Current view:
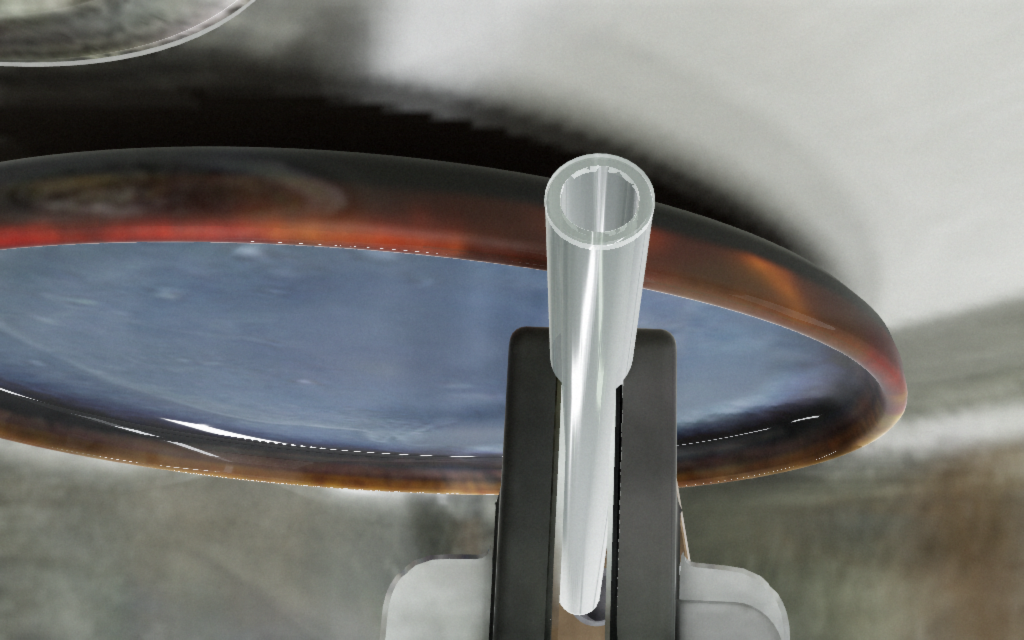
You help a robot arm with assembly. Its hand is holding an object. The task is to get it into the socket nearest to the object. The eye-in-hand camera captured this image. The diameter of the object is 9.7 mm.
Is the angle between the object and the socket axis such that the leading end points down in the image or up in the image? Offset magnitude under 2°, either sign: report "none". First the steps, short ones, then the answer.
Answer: Leading end at (578, 593)
50 mm back along its center line: (581, 534)
If it were straight, that would be at (541, 580)
The difference has a component of 45.5 px up in the image
At about 5.53 px/mm, that's 45.5 / 5.53 = 8.2 mm
Its rear end leans asin(8.2 / 50) = 9° that way, so its leading end points down in the image
Answer: down
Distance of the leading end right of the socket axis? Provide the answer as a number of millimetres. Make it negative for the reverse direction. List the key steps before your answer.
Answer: Leading end at (578, 593), socket at (595, 596)
Gap along the axis ≈ 8.3 mm
Pushed straight in, it lands at (583, 595)
Its miss has a component of 12.0 px left
Scale that way ≈ 4.18 px/mm
Offset = 12.0 / 4.18 = 2.9 mm
Answer: -2.9
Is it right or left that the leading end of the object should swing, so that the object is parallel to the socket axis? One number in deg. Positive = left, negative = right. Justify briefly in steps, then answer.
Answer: Leading end at (578, 593)
50 mm back along its center line: (581, 534)
If it were straight, that would be at (541, 580)
The difference has a component of 39.9 px right
At about 5.34 px/mm, that's 39.9 / 5.34 = 7.5 mm
Its rear end leans asin(7.5 / 50) = 9° that way, so its leading end points left
Answer: -9
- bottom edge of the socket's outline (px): (596, 621)
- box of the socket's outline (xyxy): [571, 571, 619, 621]
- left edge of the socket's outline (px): (571, 596)
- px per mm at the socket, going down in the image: 4.4
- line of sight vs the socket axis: 7°
